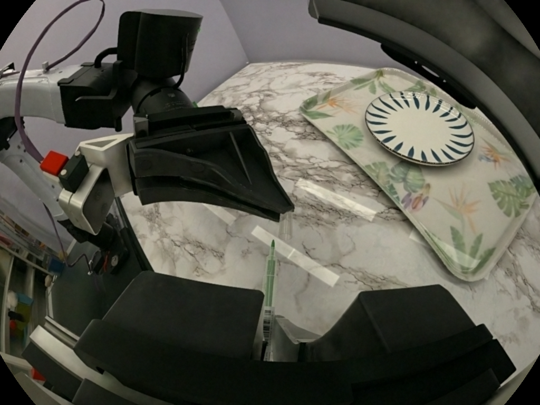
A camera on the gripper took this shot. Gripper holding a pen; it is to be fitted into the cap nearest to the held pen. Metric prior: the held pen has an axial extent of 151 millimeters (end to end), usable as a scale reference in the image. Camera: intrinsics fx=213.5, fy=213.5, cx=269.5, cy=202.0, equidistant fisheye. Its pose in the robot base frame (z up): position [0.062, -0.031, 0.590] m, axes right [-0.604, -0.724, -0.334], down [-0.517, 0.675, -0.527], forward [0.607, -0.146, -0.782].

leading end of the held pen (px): (273, 239)
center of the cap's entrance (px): (285, 236)
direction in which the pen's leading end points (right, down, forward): [0.08, -0.88, 0.46]
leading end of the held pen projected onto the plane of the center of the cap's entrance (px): (273, 236)
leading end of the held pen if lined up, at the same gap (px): (285, 239)
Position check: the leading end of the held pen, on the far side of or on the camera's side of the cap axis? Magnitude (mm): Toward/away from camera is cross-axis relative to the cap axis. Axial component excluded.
0.4 mm to the far side
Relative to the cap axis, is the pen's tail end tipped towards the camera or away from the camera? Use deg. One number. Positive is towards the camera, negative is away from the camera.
-11.4
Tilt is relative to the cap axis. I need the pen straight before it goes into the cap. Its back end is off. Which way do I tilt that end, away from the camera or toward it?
Toward the camera.
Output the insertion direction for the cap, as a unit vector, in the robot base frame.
[0.73, -0.67, -0.11]
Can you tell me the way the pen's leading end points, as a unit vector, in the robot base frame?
[0.69, -0.72, 0.08]
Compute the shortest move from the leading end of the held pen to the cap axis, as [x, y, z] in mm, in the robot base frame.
[-5.8, -5.8, -2.4]
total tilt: 11.4 deg
